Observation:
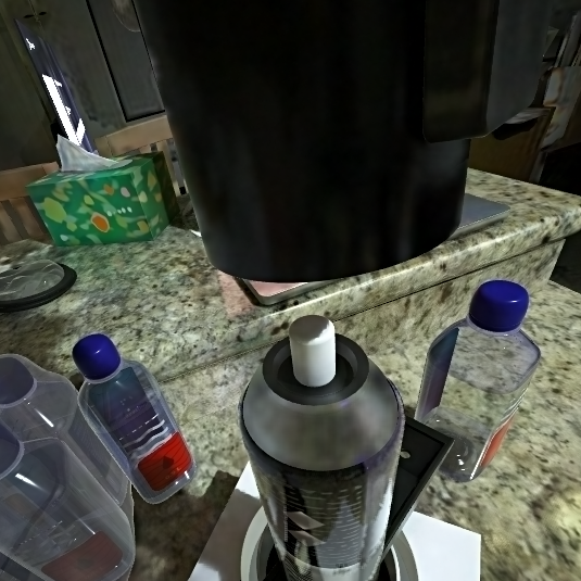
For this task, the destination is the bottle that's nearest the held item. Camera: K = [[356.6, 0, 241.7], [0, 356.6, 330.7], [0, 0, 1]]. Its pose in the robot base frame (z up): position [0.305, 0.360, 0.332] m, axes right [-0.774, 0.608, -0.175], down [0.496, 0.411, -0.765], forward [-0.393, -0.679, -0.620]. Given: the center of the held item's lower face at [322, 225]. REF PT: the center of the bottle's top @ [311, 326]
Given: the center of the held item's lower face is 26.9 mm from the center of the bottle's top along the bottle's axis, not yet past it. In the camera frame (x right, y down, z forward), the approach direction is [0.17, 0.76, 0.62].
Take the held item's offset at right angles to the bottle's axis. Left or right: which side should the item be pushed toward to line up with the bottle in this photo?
left
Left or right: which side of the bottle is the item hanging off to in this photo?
right
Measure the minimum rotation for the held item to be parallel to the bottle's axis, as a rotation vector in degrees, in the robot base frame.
[-5, 1, 0]
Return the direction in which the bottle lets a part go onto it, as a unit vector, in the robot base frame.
[0.00, 0.00, -1.00]
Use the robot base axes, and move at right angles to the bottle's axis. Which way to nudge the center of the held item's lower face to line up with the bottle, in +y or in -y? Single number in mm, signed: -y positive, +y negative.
1.9
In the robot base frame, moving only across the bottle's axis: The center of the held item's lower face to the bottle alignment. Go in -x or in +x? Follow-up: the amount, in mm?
+x, 3.5 mm
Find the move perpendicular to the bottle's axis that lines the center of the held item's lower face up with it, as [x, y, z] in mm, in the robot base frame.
[3.5, -1.9, 0.0]
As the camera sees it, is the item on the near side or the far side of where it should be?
the far side
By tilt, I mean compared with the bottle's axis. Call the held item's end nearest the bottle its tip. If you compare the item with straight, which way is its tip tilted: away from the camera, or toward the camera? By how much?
Toward the camera, 4.6 degrees
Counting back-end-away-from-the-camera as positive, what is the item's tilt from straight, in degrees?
4.6 degrees
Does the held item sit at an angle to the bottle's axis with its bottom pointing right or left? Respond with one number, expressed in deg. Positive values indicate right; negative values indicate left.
3.0
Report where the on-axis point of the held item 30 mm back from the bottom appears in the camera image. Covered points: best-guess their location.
[305, 54]
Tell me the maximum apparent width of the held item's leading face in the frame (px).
255 px
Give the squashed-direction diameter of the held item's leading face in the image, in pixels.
88 px
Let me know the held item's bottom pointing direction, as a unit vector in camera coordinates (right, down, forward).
[0.22, 0.81, 0.55]
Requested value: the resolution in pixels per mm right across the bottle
3.9
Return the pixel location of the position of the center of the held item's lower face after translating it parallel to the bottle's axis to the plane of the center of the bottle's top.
[325, 322]
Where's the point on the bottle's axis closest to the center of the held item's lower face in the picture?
[304, 230]
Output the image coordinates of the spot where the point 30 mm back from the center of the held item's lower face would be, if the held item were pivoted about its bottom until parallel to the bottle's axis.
[315, 52]
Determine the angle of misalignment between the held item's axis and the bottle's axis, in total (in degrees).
5.5°
